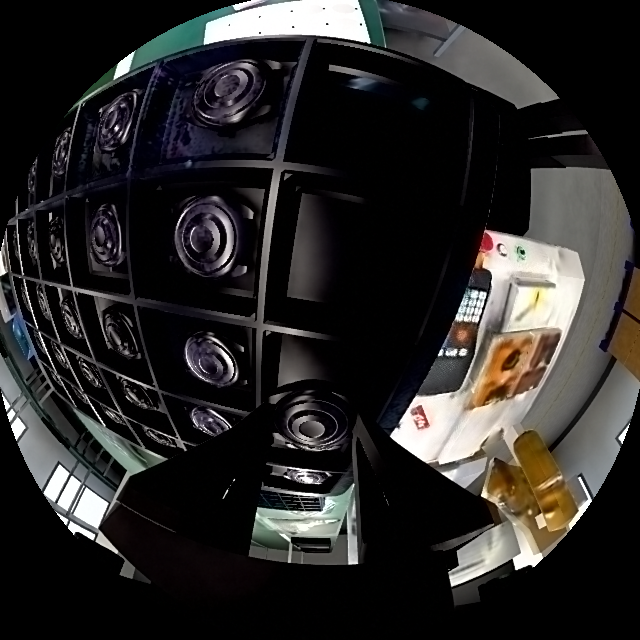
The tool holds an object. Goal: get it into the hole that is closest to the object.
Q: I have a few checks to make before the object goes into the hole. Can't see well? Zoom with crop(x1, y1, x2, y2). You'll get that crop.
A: crop(110, 220, 430, 540)
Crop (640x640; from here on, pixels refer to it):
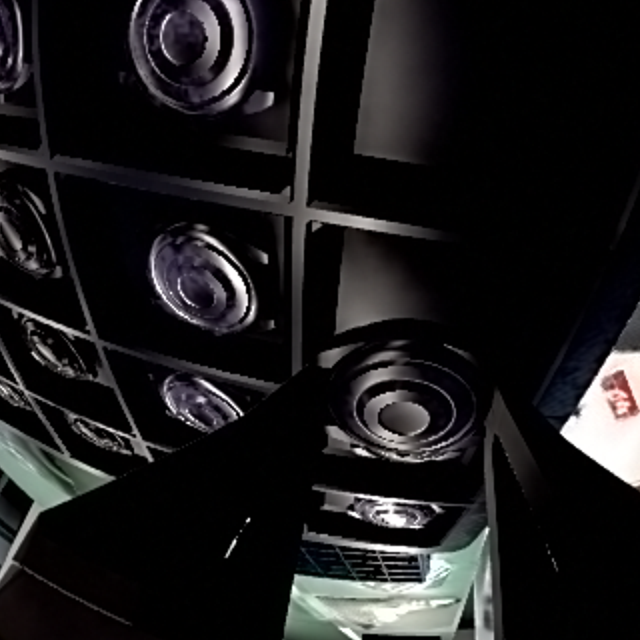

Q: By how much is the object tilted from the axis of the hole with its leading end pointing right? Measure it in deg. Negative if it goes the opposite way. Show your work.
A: Leading end at [407, 380]
10 mm back along its center line: [405, 410]
If it were straight, that would be at [405, 413]
The difference has a component of 0.3 px left
At about 4.47 px/mm, that's 0.3 / 4.47 = 0.1 mm
Its back end leans asin(0.1 / 10) = 1° that way, so its leading end points right
=> +1

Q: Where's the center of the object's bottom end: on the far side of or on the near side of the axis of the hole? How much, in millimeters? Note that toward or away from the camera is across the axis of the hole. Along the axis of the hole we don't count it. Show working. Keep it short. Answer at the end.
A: Leading end at [407, 380], hole at [437, 344]
Gap along the axis ≈ 9.4 mm
Pushed straight in, it lands at [408, 352]
Its miss has a component of 8.8 px to the far side
Scale that way ≈ 2.69 px/mm
Offset = 8.8 / 2.69 = 3.3 mm
=> Far side, 3.3 mm

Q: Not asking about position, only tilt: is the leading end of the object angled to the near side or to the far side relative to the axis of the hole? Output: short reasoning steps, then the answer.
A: Leading end at [407, 380]
10 mm back along its center line: [405, 410]
If it were straight, that would be at [405, 413]
The difference has a component of 2.6 px to the near side
At about 2.53 px/mm, that's 2.6 / 2.53 = 1.0 mm
Its back end leans asin(1.0 / 10) = 6° that way, so its leading end points to the far side
=> Far side

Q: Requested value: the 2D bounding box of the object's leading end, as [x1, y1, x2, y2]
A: [325, 314, 489, 431]

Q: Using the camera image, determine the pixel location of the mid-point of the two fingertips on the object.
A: [406, 387]

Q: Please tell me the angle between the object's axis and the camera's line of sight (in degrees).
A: 44 degrees

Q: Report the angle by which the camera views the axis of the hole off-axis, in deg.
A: 46 degrees

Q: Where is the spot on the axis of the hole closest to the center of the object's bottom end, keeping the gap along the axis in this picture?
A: [437, 372]
